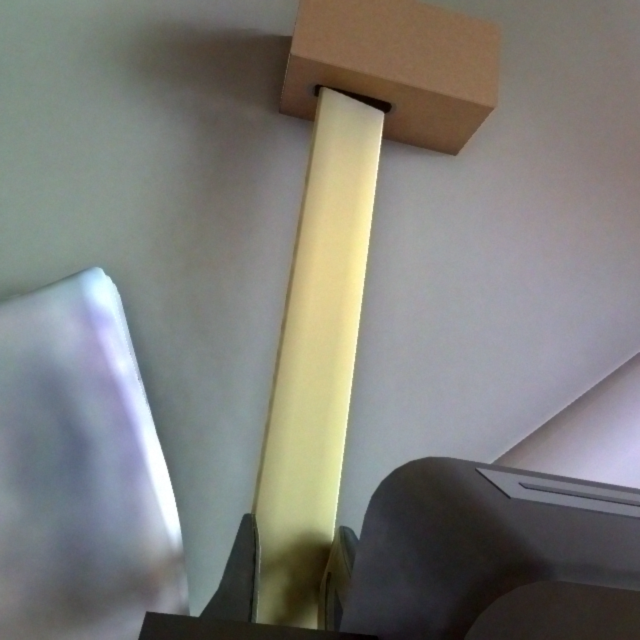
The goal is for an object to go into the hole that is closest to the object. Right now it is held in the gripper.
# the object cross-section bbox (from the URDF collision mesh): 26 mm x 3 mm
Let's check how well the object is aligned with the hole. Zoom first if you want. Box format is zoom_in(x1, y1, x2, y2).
zoom_in(200, 0, 500, 300)
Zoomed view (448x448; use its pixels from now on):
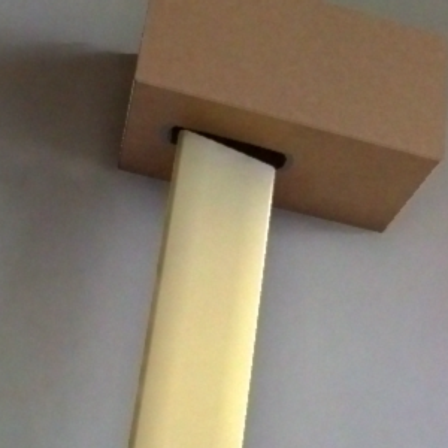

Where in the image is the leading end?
[227, 152]

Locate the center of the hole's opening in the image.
[227, 148]

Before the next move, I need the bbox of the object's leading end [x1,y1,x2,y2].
[180, 130, 272, 172]

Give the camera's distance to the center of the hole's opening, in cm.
21.3 cm

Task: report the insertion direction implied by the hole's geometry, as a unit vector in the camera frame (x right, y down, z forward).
[0.13, -0.95, 0.28]

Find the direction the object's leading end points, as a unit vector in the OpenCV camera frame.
[0.13, -0.95, 0.28]

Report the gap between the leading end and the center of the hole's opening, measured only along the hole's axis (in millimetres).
2 mm

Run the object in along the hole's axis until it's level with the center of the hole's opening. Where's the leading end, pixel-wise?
[229, 144]

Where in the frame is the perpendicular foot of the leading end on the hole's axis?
[226, 156]

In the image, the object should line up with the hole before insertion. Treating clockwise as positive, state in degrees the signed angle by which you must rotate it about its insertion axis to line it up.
-12°

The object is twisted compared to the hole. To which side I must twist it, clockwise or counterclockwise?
Counterclockwise

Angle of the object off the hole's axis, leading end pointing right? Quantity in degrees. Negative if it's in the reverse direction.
0

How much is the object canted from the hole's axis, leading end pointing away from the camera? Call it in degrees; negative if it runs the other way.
0

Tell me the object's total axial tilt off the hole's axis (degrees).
0 degrees
